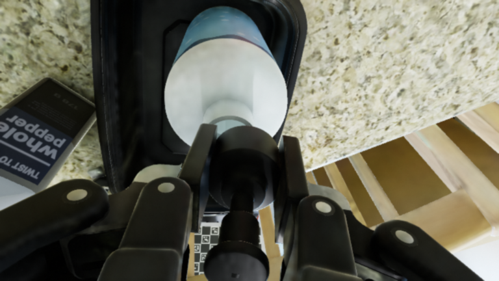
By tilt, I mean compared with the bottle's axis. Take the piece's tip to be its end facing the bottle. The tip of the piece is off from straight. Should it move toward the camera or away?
toward

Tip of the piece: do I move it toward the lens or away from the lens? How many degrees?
Toward the lens, 7°

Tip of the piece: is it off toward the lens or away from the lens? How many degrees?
Away from the lens, 7°

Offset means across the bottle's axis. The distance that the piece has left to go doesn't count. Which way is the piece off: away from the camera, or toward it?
away

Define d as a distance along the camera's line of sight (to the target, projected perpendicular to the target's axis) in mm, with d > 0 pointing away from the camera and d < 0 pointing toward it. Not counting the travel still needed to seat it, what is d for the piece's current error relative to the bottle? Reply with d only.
2

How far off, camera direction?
2 mm too far from the camera.

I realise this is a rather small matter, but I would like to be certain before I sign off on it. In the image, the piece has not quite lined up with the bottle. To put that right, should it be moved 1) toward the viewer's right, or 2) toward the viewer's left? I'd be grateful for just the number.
2

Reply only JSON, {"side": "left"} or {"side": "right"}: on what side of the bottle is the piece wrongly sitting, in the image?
{"side": "right"}

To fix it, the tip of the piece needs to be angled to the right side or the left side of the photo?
It needs to be angled to the left side.
